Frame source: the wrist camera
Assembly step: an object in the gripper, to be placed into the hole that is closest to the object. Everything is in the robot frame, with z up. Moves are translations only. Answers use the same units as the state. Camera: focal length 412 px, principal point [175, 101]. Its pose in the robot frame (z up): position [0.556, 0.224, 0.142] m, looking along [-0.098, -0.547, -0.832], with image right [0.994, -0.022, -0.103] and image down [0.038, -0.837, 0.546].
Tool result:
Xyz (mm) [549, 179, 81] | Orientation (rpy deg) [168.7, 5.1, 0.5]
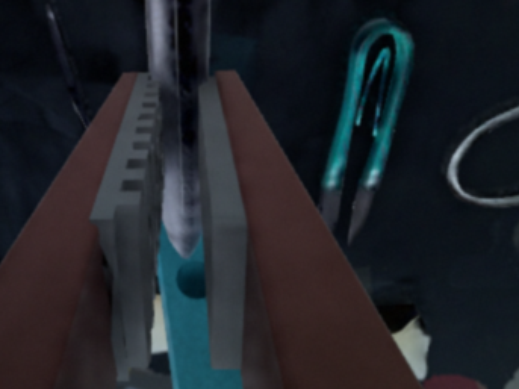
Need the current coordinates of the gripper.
[549, 179, 81]
